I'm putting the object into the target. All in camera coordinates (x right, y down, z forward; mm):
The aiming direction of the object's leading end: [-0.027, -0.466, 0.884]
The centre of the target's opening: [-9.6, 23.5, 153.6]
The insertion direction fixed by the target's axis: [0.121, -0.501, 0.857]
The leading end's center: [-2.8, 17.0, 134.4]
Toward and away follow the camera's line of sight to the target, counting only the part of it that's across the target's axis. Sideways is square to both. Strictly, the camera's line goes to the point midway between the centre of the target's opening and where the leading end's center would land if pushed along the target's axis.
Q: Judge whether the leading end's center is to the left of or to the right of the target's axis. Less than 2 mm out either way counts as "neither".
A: right
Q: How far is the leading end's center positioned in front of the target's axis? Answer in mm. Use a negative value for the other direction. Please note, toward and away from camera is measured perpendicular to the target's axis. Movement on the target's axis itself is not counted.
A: 16.8
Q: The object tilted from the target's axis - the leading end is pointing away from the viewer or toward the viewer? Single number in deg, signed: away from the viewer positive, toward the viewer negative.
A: 4.4
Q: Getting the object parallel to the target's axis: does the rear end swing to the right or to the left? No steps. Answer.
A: left
